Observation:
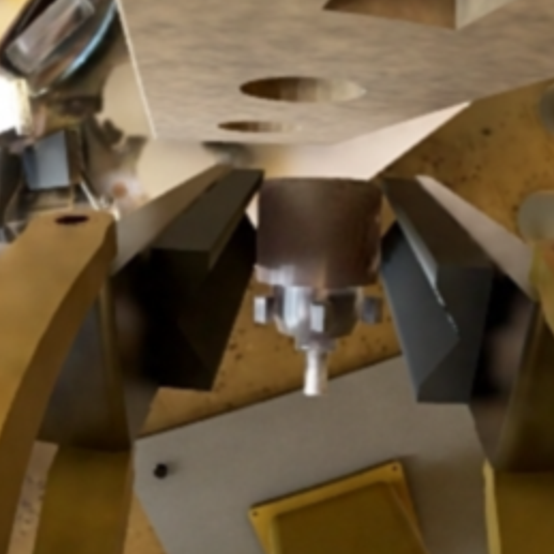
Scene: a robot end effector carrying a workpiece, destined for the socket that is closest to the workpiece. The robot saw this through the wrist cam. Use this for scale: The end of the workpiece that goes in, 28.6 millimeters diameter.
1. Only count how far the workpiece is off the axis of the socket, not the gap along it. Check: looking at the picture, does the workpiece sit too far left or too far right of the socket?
Too far right
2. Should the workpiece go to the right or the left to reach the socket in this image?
The left
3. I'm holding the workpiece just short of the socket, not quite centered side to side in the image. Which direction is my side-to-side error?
Rightward.
